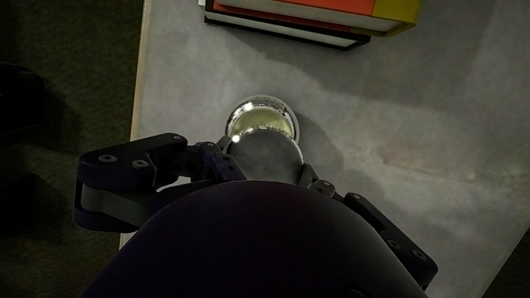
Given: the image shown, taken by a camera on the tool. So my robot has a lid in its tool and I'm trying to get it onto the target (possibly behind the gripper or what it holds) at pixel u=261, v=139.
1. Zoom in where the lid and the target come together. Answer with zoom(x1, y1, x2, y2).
zoom(190, 70, 330, 210)
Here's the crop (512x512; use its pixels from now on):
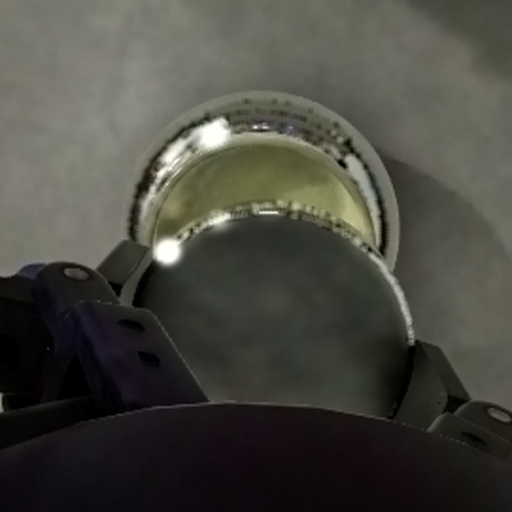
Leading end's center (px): (268, 335)
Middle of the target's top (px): (259, 254)
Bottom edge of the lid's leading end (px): (269, 460)
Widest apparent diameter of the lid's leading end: 274 px
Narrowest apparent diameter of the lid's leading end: 260 px
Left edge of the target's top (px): (141, 255)
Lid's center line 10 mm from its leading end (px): (268, 349)
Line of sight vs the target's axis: 13°
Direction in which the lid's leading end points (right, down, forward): [0.00, -0.25, 0.97]
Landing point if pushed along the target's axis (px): (268, 301)
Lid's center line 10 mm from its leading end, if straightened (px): (268, 350)
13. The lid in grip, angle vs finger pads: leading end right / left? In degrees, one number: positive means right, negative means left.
0
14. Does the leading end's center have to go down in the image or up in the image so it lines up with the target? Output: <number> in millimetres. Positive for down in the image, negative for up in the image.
-13
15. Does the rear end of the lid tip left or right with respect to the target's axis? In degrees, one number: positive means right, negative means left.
0
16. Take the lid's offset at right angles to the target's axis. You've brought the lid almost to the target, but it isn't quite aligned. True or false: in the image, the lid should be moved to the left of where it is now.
True
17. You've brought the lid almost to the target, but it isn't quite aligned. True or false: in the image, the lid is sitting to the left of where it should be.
False
